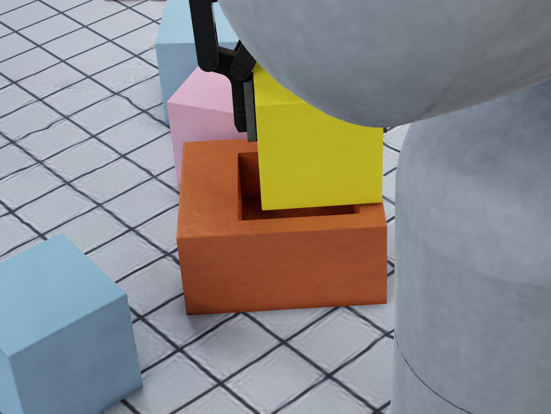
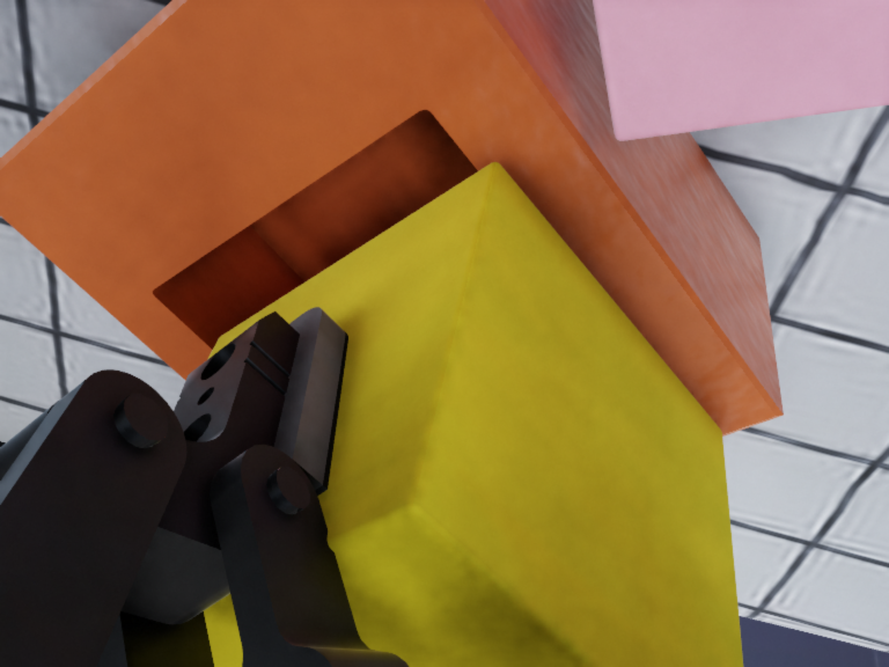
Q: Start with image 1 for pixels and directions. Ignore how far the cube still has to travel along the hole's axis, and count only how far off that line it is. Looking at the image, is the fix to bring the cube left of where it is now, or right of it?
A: The fix is to bring it left.
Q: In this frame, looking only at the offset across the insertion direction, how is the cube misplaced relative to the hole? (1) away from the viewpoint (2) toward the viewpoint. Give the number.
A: 1
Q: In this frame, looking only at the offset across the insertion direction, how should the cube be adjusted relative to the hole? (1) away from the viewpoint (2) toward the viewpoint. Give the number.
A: 2
